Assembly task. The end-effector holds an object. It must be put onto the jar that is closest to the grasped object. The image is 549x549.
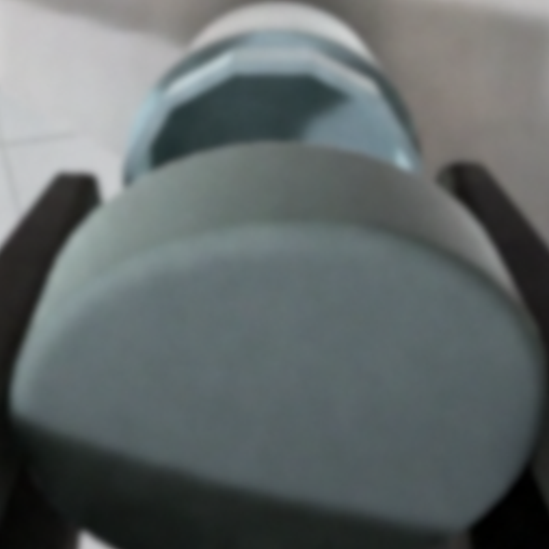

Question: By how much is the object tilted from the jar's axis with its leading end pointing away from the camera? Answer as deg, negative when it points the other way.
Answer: -11

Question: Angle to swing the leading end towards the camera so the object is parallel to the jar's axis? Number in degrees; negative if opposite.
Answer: -11
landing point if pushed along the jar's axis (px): (278, 247)
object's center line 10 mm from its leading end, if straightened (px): (274, 384)

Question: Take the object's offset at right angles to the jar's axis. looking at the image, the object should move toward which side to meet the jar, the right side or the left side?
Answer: the left side

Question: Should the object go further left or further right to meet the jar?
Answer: left
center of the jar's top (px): (271, 205)
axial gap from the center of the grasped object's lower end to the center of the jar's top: 24.2 mm
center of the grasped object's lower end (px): (276, 334)

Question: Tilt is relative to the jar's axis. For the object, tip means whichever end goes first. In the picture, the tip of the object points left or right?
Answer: left

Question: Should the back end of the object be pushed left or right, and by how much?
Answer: Left, 3°
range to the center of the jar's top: 10.4 cm

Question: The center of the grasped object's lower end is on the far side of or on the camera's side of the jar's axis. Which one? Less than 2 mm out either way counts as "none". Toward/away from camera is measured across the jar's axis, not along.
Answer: far side

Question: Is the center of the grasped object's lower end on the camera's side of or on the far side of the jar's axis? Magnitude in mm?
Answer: 5.5 mm to the far side
